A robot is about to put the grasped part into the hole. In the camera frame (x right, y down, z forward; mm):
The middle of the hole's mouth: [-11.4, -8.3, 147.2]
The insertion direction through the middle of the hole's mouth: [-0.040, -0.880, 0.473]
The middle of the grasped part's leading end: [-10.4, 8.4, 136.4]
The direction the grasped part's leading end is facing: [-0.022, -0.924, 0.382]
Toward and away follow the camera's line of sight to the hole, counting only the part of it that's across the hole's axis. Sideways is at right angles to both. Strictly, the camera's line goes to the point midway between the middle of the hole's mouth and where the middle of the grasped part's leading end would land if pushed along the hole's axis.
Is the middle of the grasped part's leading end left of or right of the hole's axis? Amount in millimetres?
0 mm

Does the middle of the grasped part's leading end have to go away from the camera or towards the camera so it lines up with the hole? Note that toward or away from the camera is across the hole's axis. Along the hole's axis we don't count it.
Away

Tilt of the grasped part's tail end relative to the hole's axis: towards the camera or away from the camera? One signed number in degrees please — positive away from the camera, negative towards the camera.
+6

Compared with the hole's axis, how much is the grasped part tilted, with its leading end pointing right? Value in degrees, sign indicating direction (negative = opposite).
+1
